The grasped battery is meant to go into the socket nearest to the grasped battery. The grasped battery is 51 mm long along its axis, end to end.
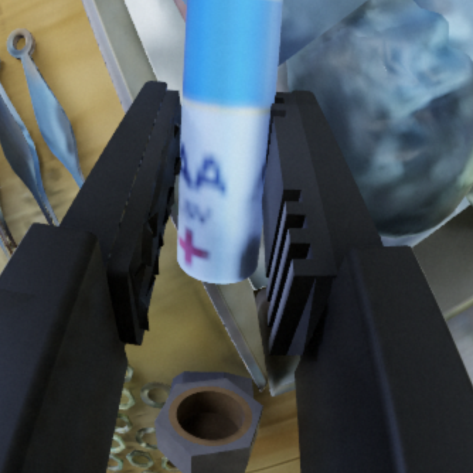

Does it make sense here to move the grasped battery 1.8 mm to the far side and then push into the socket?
Yes. It's already straight, so go ahead.
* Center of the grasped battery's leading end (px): [217, 264]
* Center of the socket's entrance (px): [210, 414]
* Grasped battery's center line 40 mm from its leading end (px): [232, 48]
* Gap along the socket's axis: 54.4 mm
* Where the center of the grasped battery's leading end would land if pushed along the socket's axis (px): [208, 419]
